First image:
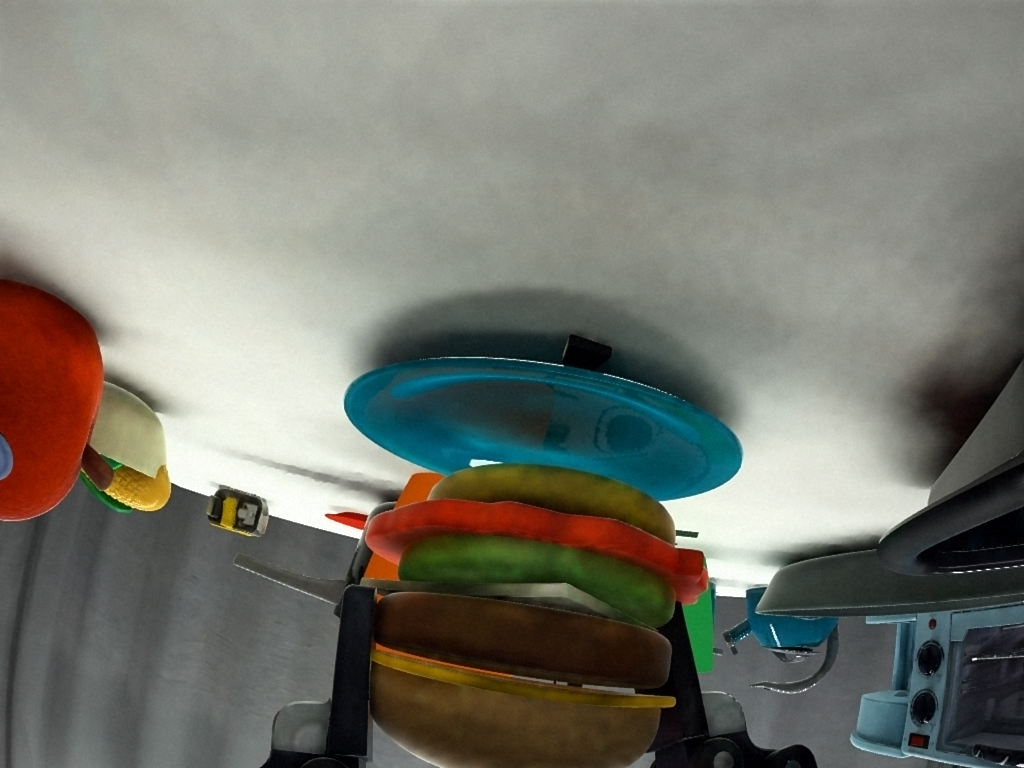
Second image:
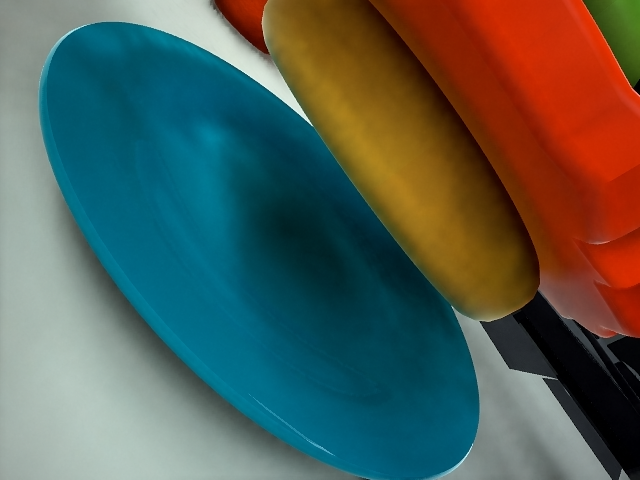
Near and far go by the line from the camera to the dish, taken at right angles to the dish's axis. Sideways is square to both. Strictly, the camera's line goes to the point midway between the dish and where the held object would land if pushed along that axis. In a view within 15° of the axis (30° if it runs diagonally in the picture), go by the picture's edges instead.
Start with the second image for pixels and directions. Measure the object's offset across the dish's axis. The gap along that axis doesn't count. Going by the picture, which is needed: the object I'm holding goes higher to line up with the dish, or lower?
higher

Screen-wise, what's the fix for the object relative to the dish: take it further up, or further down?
Take it further up on the screen.

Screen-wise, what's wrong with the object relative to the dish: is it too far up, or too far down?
It's too far down on the screen.

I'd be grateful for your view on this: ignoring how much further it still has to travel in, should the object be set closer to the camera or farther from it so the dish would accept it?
farther

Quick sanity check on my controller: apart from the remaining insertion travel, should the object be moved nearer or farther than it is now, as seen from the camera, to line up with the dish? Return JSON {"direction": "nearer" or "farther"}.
{"direction": "farther"}

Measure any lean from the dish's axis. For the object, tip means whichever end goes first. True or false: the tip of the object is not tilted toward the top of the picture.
False

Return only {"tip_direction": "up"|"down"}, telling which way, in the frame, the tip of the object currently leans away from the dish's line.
{"tip_direction": "up"}

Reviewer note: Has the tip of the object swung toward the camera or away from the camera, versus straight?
The tip has swung 6° toward the camera.
